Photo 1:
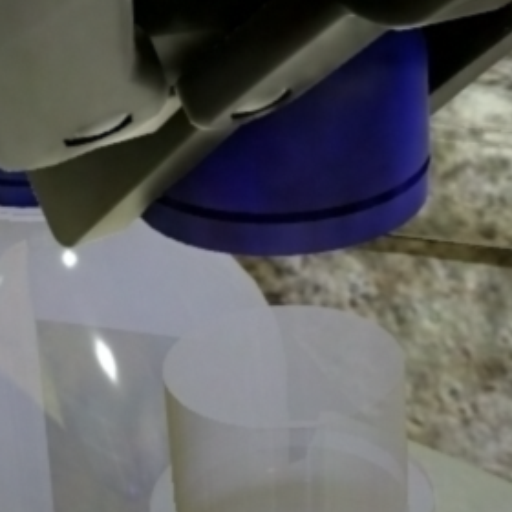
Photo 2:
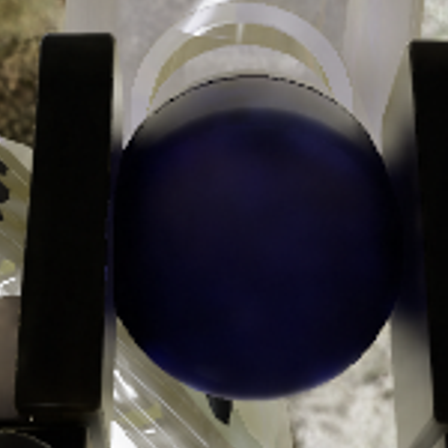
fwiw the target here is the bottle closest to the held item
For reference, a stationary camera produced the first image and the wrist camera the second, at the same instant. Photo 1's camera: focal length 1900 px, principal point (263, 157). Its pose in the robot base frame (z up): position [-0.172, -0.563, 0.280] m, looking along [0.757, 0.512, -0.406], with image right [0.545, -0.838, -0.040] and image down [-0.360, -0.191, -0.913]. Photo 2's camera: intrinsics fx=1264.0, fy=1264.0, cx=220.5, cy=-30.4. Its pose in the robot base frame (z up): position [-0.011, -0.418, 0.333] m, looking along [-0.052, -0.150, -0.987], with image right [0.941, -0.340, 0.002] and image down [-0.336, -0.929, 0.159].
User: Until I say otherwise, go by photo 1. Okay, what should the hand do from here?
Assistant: It's lined up and straight, so slide it straight on.
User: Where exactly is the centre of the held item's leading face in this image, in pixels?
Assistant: (280, 188)
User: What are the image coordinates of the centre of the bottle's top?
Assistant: (283, 362)
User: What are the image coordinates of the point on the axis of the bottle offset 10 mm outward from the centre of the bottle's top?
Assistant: (279, 279)
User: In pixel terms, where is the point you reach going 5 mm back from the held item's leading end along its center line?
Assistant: (278, 144)
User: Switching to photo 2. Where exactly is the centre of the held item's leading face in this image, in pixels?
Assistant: (249, 202)
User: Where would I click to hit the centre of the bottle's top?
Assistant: (243, 145)
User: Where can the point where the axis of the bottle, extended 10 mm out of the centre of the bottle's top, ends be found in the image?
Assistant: (245, 170)
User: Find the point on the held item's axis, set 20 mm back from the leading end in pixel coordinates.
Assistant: (255, 276)
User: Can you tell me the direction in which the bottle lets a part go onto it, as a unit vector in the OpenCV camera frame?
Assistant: [0.00, -0.16, 0.99]
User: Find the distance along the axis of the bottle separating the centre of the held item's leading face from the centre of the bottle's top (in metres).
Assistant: 0.021 m
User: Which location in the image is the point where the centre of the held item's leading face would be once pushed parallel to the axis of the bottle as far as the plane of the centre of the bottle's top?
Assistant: (245, 147)
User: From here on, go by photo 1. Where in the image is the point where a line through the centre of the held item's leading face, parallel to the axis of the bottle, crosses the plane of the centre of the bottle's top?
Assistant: (287, 362)
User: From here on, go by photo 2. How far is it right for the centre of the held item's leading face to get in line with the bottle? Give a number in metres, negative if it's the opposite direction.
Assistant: 0.000
